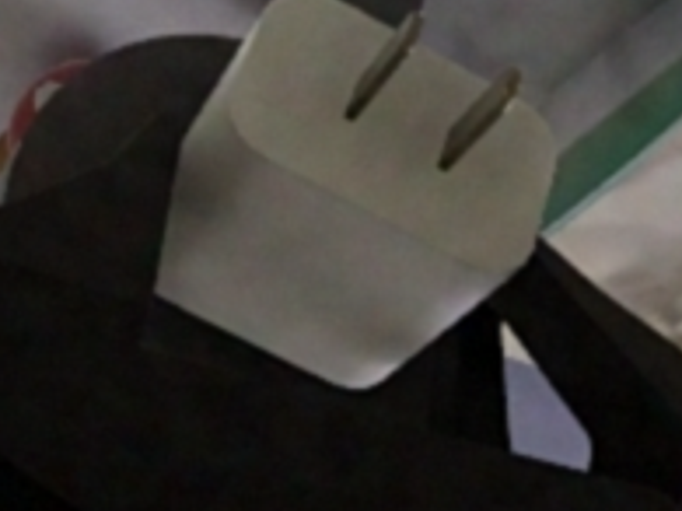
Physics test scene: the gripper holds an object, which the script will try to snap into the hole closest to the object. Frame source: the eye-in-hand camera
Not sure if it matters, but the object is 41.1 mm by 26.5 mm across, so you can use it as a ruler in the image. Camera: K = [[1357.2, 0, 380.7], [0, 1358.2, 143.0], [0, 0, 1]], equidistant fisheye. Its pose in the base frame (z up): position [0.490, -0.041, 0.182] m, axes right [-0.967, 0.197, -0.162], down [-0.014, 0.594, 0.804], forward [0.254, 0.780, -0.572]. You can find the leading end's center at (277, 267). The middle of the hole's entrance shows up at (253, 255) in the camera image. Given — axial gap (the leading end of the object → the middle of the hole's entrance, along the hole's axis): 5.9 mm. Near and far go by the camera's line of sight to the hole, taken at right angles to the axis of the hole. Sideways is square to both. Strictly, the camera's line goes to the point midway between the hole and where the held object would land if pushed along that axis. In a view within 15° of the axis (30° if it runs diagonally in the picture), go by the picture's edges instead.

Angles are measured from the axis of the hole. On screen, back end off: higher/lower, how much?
Higher, 4°
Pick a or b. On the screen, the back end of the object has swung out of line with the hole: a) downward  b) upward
b
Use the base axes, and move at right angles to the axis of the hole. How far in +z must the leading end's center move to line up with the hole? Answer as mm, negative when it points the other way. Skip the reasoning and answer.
-4
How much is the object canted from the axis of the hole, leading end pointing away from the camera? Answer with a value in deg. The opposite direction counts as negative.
3
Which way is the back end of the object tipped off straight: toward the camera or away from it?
The back end is tipped toward the camera.
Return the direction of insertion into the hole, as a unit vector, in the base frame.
[0.66, 0.75, 0.00]
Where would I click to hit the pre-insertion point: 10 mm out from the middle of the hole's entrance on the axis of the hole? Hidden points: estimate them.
(282, 228)
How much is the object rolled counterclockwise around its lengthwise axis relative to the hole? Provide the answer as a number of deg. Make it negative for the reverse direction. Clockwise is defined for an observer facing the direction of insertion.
2
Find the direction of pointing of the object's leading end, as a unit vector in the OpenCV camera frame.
[-0.41, 0.47, 0.78]
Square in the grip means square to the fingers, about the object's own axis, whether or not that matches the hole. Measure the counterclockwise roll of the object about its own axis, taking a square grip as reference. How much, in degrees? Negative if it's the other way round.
-9
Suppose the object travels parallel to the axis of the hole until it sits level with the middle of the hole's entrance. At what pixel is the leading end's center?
(260, 281)
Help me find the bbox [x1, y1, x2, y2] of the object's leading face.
[129, 148, 415, 389]
